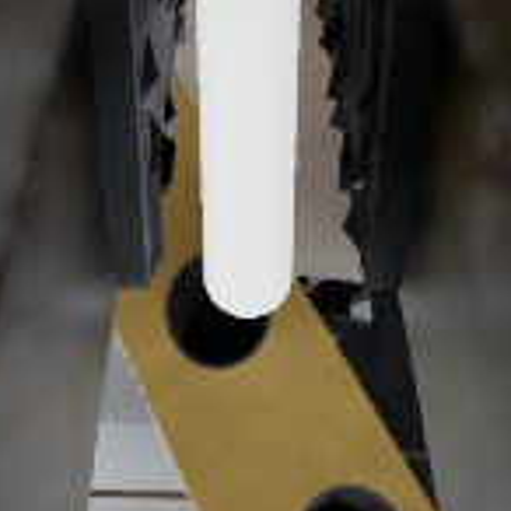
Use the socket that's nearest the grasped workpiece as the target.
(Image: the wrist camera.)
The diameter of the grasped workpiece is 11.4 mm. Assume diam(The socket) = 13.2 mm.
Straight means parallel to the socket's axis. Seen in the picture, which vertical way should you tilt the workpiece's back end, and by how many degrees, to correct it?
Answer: Down, 24.6°
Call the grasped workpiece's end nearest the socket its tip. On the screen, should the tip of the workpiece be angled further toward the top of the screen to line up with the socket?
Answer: Yes
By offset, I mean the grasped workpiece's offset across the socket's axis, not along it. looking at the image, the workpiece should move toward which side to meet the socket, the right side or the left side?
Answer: the left side
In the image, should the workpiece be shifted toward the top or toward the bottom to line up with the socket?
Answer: Toward the bottom
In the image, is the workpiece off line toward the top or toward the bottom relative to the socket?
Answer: Toward the top
